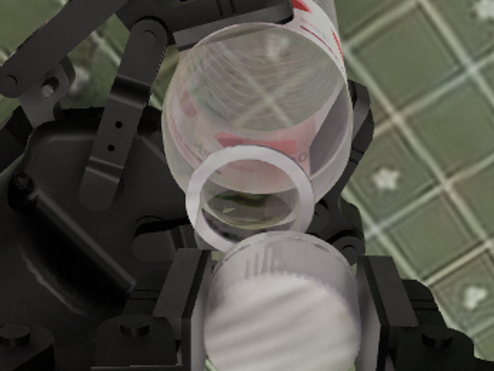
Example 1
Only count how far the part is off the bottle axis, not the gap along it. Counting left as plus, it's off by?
-8.8 mm
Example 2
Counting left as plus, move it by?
8.8 mm
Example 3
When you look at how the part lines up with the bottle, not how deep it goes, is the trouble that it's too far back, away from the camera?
No
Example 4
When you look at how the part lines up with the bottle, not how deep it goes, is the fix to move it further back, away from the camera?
Yes
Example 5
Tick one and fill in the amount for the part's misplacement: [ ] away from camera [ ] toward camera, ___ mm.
Toward camera, 2.9 mm
